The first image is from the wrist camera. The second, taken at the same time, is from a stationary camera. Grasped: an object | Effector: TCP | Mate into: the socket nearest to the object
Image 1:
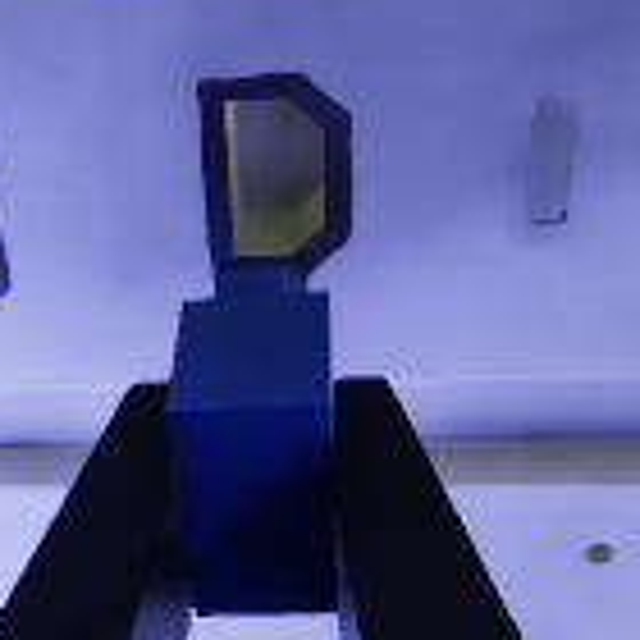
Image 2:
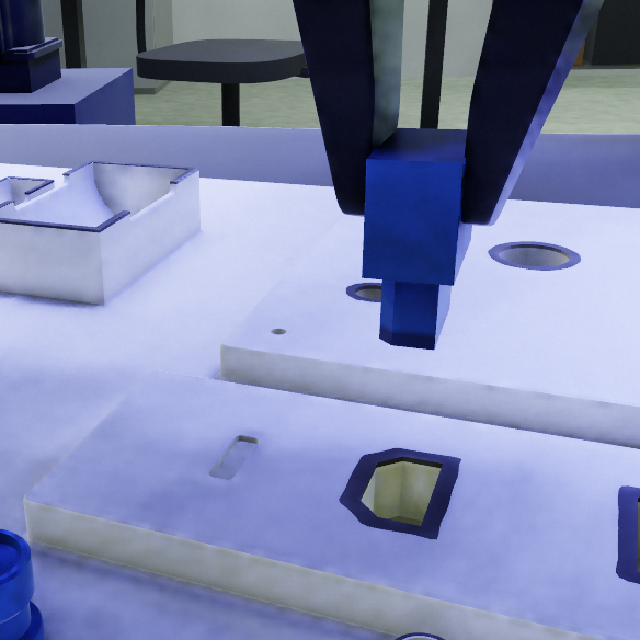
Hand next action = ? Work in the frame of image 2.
Move the object 2.9 mm nearer to the camera. Then slide it straight in.
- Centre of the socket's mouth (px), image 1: x=276, y=181
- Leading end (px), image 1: x=268, y=334
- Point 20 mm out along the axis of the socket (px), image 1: x=268, y=273
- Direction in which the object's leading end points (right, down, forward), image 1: [0.17, -0.60, 0.78]
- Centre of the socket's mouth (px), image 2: x=399, y=486
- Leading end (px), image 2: x=414, y=325
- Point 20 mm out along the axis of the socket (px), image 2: x=408, y=372
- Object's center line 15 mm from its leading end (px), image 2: x=421, y=226
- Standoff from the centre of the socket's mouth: 26.3 mm
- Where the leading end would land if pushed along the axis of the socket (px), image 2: x=402, y=477
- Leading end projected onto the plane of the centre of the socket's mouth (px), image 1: x=279, y=206
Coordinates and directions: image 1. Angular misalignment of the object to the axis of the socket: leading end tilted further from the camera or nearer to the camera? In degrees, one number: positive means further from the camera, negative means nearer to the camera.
-1
